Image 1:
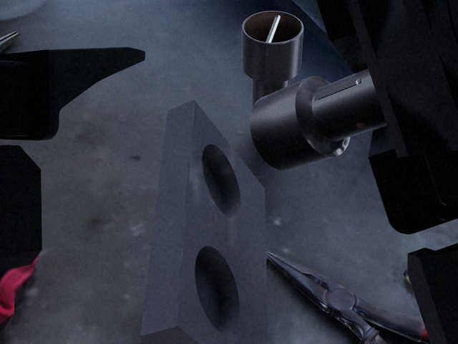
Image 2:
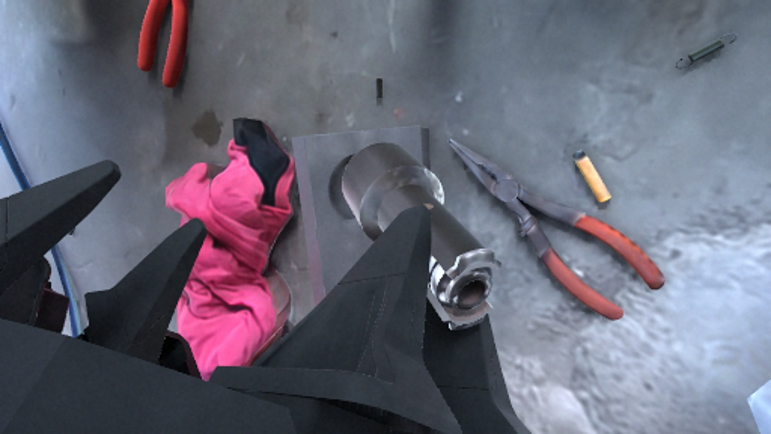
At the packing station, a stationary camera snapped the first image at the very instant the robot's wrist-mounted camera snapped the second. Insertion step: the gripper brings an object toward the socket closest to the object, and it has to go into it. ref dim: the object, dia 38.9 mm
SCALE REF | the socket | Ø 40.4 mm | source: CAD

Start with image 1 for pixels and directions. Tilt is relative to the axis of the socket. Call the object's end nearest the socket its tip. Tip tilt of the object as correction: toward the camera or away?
As correction, the tip should be tilted 24.1° toward the camera.

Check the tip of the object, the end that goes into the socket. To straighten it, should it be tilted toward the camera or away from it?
Toward the camera

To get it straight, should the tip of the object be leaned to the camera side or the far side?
Lean it 24.1° to the camera side.

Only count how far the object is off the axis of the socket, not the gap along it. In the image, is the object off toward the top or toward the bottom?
Top

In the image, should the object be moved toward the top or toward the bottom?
Bottom
